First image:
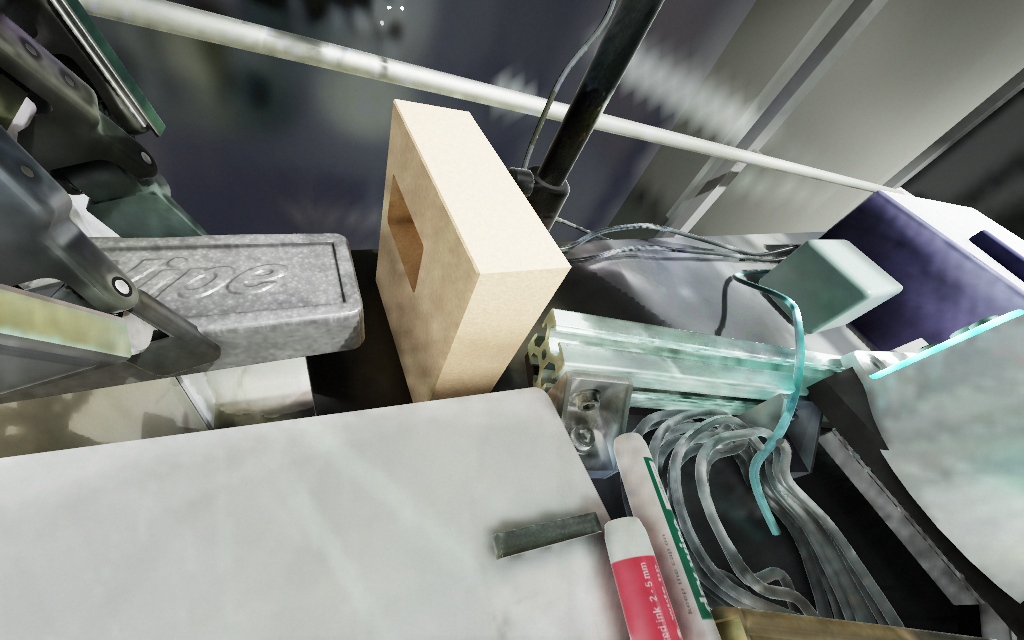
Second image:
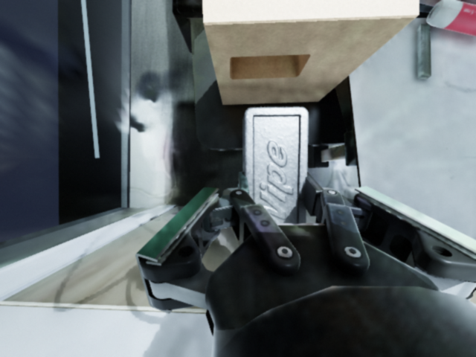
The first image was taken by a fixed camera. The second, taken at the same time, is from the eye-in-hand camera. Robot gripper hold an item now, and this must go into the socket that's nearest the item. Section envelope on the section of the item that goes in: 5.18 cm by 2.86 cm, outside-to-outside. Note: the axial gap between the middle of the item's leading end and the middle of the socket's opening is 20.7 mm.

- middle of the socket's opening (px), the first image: (403, 232)
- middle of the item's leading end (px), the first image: (357, 289)
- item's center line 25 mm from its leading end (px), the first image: (298, 294)
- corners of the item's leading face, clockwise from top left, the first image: (349, 235), (367, 308), (366, 344), (350, 274)
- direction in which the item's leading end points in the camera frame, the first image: [0.87, -0.13, 0.47]
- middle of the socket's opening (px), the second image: (266, 68)
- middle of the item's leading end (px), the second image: (273, 110)
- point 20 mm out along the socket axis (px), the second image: (267, 97)
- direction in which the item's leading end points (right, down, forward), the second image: [-0.01, -1.00, -0.07]
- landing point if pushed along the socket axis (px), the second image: (272, 85)
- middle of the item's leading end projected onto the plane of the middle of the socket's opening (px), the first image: (401, 285)
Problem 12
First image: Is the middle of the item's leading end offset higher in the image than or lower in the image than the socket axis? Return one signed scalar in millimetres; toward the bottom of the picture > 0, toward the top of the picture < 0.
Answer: +25
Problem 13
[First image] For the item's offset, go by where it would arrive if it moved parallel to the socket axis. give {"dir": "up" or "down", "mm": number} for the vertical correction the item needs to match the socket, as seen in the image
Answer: {"dir": "up", "mm": 25}
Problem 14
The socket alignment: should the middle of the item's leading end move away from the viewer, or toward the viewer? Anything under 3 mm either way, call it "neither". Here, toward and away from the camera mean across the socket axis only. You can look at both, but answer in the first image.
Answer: toward
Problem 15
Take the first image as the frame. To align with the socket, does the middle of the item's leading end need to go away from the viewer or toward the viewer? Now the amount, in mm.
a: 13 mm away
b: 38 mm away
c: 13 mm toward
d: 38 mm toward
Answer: c
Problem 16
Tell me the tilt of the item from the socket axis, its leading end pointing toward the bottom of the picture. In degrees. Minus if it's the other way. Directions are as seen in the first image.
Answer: -0.2
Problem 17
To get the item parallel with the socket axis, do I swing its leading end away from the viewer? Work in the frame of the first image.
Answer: yes
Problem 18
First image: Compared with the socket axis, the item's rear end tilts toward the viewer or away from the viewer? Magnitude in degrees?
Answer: 2.3° away
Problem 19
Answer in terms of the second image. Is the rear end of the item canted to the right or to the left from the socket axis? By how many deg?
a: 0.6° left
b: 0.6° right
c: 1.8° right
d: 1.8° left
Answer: d
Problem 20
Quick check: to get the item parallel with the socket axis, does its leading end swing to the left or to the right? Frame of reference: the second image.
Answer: left
